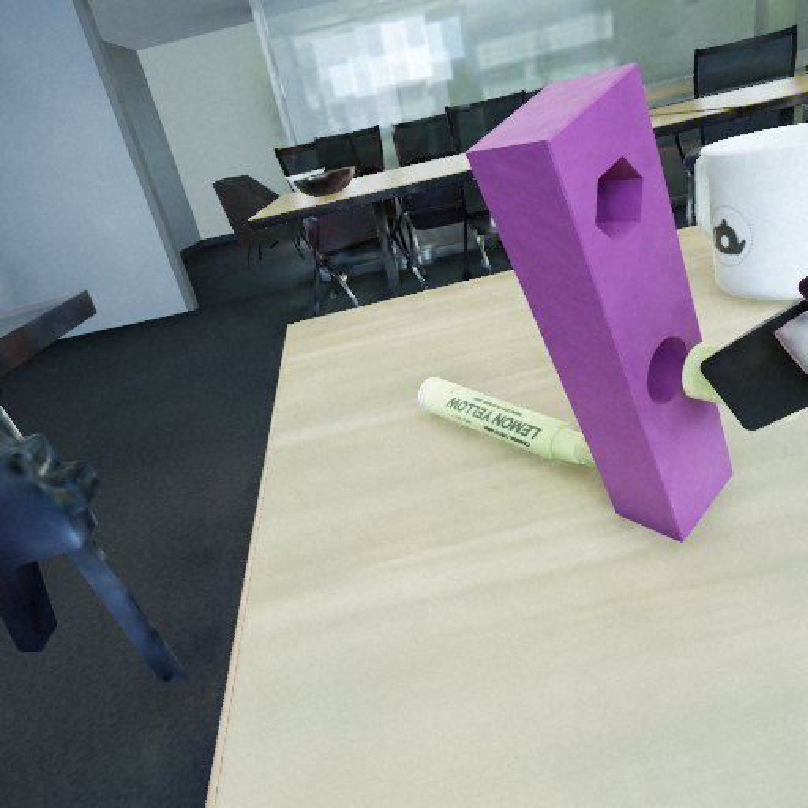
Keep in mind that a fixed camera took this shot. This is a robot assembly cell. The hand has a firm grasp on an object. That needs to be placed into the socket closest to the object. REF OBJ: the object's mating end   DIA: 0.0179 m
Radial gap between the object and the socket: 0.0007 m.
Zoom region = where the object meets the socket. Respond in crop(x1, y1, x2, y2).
crop(610, 300, 780, 470)
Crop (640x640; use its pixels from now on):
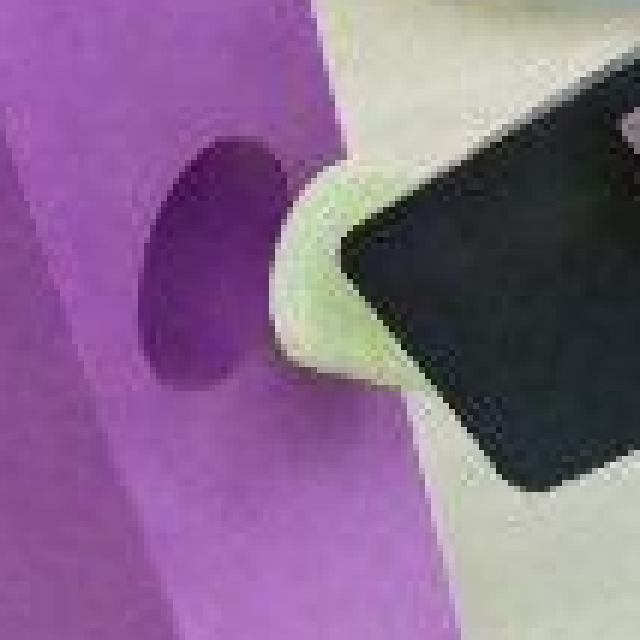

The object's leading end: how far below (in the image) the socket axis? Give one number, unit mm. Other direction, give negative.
-2

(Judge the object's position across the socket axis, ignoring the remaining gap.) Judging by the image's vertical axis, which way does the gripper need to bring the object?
Down

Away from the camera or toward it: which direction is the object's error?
Away from the camera.
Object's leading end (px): [331, 265]
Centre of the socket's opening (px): [217, 266]
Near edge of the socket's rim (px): [144, 252]
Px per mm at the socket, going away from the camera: 7.4
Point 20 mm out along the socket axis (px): [498, 321]
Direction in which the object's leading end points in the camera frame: [-0.55, -0.19, 0.81]
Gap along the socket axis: 1 mm
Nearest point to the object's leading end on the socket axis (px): [232, 269]
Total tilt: 3°
